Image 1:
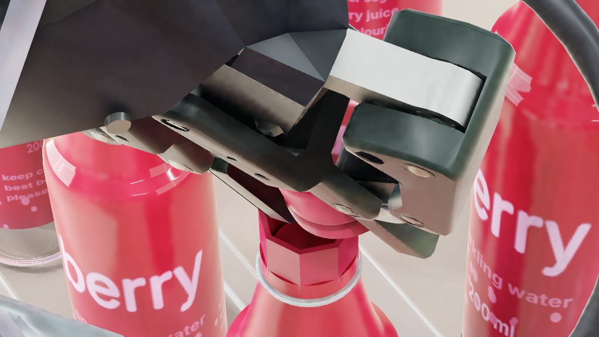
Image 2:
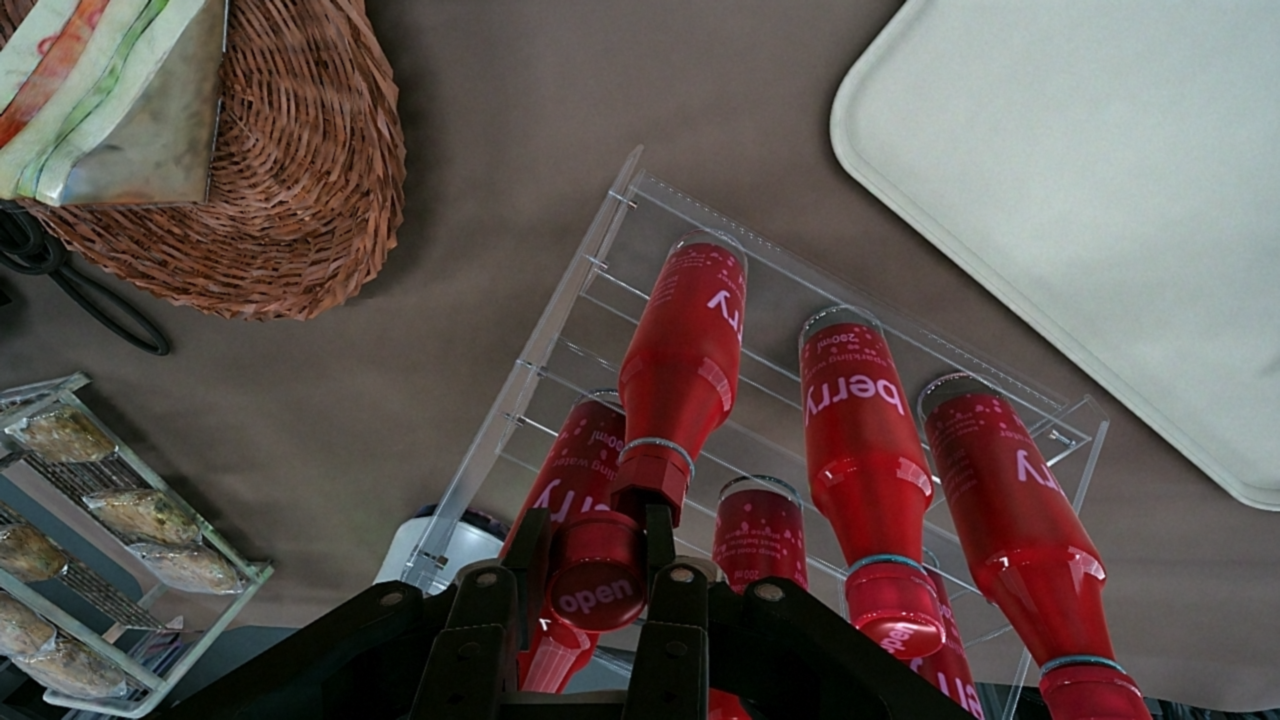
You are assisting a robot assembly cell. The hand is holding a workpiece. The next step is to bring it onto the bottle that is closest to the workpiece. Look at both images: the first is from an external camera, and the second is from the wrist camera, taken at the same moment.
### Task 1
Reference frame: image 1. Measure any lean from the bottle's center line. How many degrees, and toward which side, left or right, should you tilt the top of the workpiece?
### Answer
18 degrees, right

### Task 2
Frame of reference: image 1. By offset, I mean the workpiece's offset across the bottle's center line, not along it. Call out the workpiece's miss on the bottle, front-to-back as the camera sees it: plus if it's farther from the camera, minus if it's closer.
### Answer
-4.0 mm

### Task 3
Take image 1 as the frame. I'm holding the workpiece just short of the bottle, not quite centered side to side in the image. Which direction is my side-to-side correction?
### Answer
Leftward.

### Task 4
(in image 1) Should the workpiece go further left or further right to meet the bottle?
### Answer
left

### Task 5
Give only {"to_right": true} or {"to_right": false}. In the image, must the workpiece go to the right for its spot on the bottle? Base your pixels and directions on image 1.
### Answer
{"to_right": false}

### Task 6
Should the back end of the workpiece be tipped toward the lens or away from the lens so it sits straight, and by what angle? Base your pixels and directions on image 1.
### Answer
Away from the lens, 5°

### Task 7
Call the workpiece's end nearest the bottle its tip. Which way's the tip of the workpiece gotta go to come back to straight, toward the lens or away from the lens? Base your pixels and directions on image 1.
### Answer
Toward

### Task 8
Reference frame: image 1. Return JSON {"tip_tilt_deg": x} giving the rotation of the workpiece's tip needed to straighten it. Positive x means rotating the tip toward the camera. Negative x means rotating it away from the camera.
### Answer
{"tip_tilt_deg": 5}
